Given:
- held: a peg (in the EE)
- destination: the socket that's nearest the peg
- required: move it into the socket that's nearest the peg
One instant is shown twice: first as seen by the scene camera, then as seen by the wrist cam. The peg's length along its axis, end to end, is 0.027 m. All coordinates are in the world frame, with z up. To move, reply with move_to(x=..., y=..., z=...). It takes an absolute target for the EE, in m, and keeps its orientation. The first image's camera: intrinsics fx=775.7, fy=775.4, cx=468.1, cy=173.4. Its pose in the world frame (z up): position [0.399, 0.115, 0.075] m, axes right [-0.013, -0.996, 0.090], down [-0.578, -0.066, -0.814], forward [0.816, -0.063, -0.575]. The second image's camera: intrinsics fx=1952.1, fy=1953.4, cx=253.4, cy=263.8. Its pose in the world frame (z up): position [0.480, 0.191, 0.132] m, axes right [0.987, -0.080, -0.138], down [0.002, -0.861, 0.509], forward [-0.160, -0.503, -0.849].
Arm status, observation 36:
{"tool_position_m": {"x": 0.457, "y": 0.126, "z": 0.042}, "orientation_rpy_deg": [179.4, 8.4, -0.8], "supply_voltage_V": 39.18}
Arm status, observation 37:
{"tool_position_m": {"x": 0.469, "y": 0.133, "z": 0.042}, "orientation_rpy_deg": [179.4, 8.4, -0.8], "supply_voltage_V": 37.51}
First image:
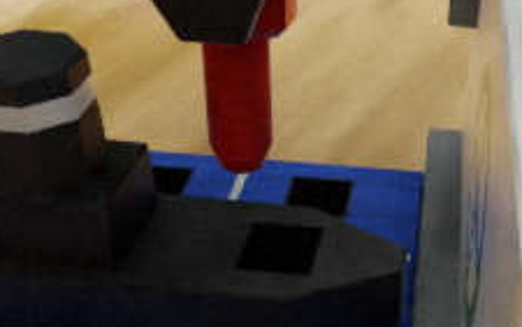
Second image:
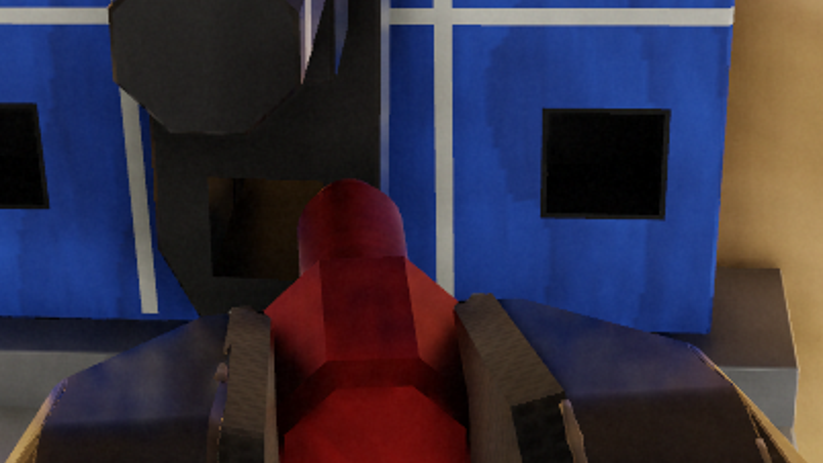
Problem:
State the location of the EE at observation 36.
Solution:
{"x": 0.457, "y": 0.126, "z": 0.042}
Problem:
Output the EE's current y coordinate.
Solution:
0.133
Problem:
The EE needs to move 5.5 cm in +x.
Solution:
move_to(x=0.524, y=0.133, z=0.042)
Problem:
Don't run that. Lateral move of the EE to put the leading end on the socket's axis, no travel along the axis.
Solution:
move_to(x=0.463, y=0.128, z=0.042)
